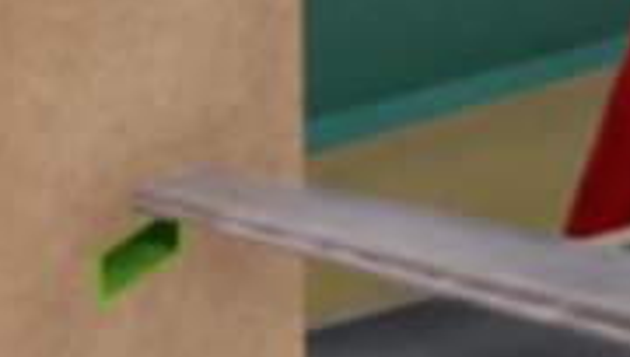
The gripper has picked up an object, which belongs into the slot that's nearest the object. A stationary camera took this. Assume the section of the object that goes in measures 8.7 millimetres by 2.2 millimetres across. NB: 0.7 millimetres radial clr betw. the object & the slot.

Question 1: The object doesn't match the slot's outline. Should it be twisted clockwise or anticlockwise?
anticlockwise
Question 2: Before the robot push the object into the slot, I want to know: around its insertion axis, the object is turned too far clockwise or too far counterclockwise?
Too far clockwise
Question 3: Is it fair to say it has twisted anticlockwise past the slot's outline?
No
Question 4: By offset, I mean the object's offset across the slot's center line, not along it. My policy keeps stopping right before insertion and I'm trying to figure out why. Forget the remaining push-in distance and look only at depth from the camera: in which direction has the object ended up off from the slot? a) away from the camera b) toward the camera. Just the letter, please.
b
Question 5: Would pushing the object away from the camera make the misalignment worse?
No
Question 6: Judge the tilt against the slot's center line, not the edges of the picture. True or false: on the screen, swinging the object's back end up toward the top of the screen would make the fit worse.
False
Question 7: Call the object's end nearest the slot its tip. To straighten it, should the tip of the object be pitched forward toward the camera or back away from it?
The tip should be pitched forward toward the camera.
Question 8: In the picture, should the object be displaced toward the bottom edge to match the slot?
Yes
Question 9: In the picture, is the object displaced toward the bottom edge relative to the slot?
No
